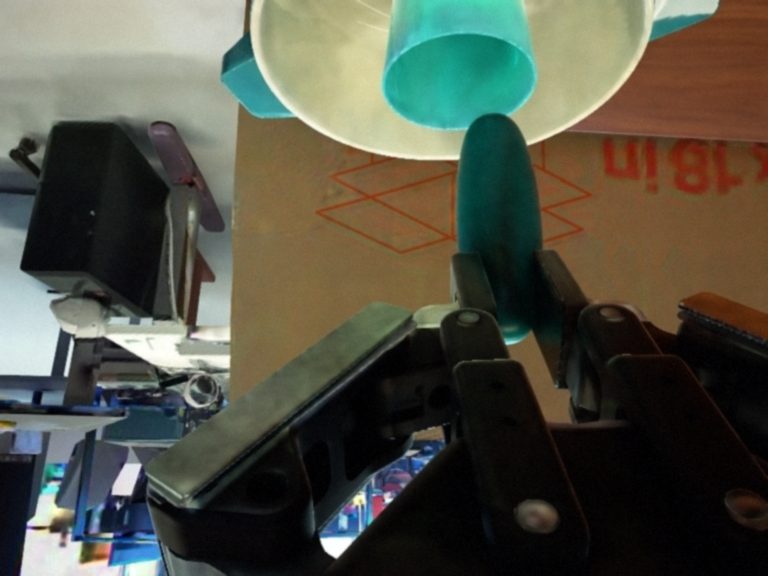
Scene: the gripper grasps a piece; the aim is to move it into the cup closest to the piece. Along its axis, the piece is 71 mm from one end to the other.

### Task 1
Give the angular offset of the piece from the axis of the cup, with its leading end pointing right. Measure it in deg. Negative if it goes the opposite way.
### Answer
-0.4
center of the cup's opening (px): (458, 86)
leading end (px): (491, 119)
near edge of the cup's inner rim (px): (454, 34)
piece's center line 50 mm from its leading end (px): (500, 271)
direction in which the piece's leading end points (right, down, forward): [0.01, -0.95, 0.32]
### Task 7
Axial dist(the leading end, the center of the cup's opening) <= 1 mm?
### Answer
no
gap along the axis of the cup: 13 mm
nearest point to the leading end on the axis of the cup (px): (459, 121)
